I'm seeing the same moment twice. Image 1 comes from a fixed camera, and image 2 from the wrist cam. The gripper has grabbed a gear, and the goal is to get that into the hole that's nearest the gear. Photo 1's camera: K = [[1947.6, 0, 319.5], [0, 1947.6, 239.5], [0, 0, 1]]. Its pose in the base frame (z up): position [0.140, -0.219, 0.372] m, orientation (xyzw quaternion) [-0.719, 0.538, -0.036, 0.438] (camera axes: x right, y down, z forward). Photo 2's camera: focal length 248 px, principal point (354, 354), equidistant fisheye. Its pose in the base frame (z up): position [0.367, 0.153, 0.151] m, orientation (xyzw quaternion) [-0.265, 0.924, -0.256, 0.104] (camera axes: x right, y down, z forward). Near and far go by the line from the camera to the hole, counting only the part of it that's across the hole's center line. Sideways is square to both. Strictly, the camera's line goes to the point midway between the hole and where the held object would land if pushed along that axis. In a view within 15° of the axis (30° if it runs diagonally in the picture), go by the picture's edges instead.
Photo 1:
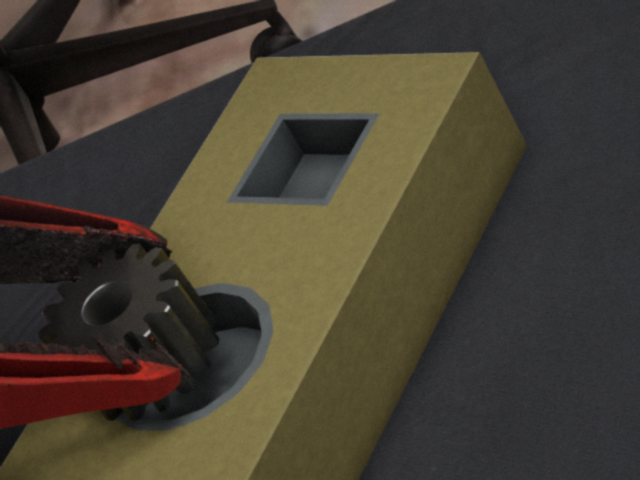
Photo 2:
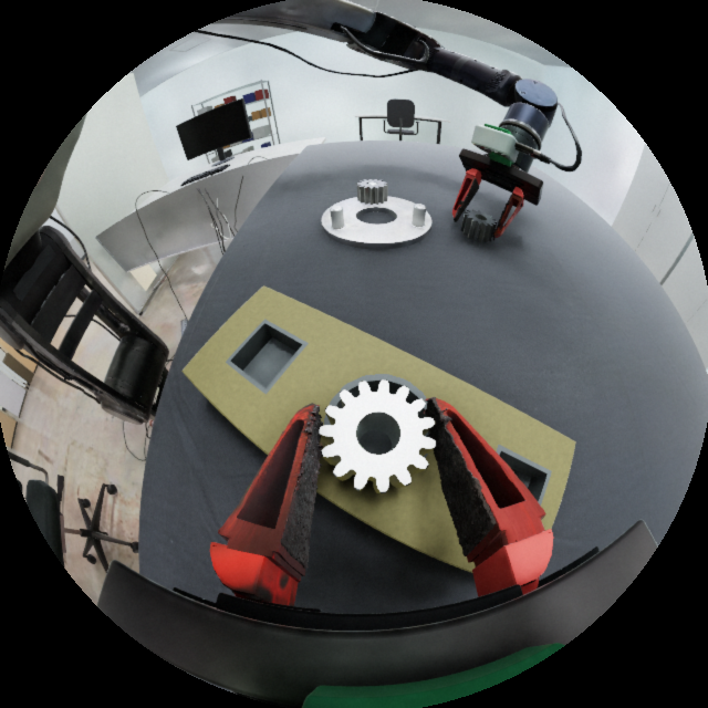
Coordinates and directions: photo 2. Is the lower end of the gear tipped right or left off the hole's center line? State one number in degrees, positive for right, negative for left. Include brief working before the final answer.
Lower end at (375, 446)
20 mm back along its center line: (377, 436)
If it were straight, that would be at (376, 436)
The difference has a component of 1.4 px right
At about 2.72 px/mm, that's 1.4 / 2.72 = 0.5 mm
Its rear end leans asin(0.5 / 20) = 1° that way, so its lower end points left
Answer: -1
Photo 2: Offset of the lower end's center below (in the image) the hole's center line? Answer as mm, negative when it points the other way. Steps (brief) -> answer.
Lower end at (375, 446), hole at (380, 423)
Gap along the axis ≈ 0.8 mm
Pushed straight in, it lands at (374, 446)
Its miss has a component of 22.6 px down in the image
Scale that way ≈ 2.12 px/mm
Offset = 22.6 / 2.12 = 10.7 mm
Answer: 10.7
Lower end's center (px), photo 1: (151, 360)
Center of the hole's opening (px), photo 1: (187, 355)
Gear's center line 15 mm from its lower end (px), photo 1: (125, 326)
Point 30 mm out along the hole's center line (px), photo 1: (134, 283)
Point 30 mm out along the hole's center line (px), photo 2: (383, 400)
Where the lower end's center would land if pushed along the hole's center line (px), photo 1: (152, 362)
